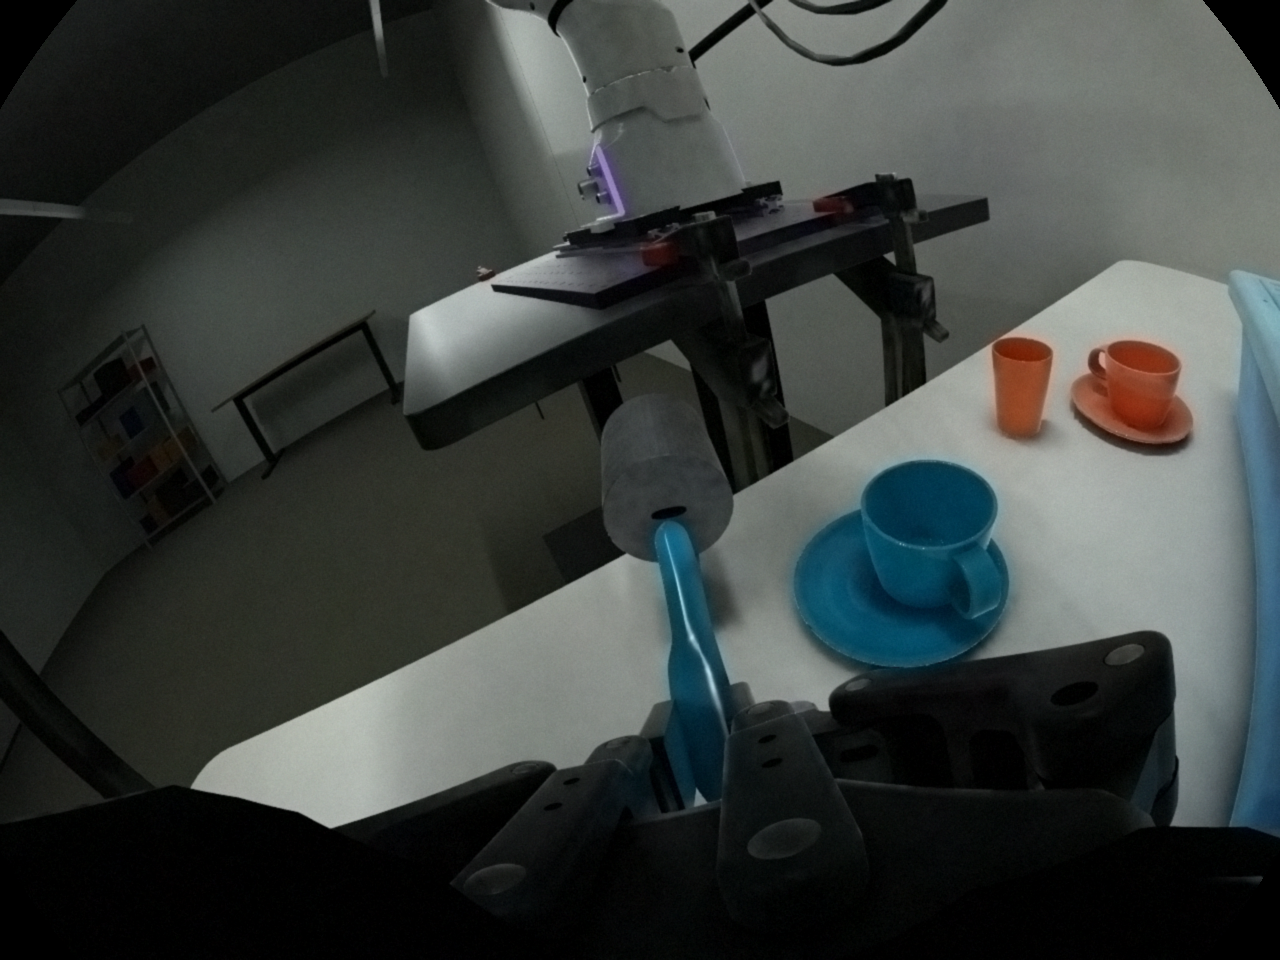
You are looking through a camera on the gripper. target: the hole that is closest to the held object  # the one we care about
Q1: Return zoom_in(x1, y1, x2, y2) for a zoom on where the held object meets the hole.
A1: zoom_in(570, 480, 760, 670)
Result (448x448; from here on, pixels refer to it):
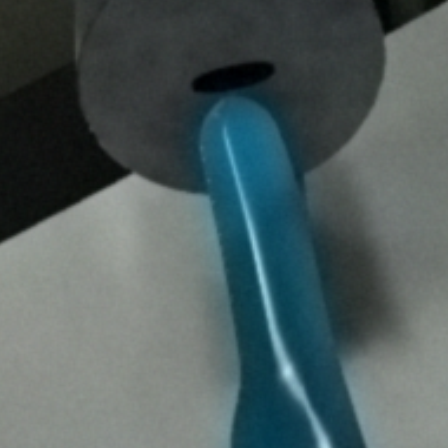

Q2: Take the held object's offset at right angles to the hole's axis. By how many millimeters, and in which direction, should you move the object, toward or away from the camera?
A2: 1.9 mm away from the camera

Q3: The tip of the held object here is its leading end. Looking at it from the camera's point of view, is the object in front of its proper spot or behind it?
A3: front

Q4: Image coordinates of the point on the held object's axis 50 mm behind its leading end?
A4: (297, 400)

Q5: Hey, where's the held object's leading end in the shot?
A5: (230, 100)

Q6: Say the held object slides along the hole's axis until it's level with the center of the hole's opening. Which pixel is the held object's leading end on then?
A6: (223, 69)

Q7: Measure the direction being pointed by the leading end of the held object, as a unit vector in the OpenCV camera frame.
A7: [-0.13, -0.67, 0.73]

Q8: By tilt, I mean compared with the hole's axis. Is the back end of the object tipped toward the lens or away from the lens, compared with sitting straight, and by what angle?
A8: Away from the lens, 12°

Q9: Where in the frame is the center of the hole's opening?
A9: (233, 77)

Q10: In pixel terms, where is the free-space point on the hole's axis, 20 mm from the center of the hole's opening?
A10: (250, 159)

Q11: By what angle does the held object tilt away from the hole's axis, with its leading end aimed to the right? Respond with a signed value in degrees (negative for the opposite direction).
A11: -1
